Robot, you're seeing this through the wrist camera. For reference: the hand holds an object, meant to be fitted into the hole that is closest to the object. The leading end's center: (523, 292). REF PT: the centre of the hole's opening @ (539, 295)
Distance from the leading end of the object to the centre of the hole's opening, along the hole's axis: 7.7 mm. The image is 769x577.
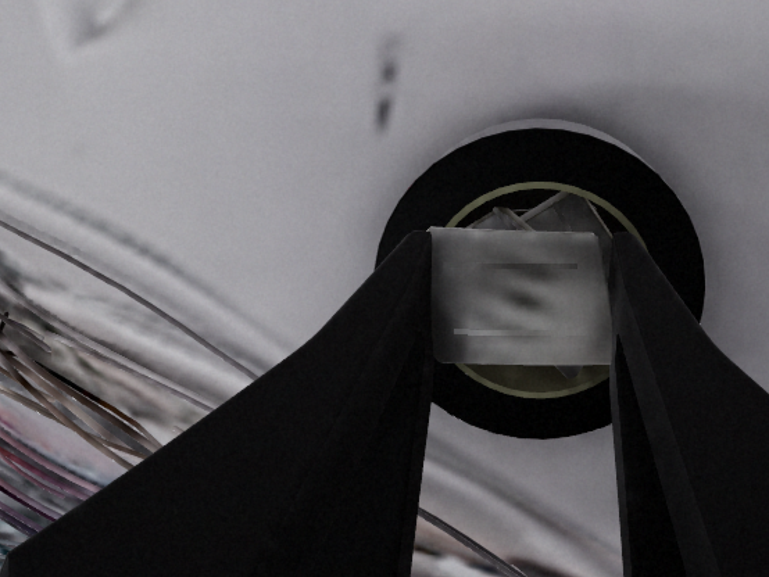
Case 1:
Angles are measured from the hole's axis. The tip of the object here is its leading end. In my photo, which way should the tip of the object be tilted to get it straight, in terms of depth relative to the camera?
Toward the camera
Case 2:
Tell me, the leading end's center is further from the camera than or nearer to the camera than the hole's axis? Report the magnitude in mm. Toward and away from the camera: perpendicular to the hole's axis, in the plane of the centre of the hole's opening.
nearer, 2.9 mm
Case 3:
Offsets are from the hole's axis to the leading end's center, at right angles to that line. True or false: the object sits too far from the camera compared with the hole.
False
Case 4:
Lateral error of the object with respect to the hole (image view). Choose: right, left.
Left
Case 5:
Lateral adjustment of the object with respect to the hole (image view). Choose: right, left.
Right
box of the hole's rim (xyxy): [431, 188, 648, 391]
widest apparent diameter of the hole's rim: 218 px
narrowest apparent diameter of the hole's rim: 203 px
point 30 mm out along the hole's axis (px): (538, 367)
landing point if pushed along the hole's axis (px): (524, 278)
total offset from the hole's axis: 3.9 mm
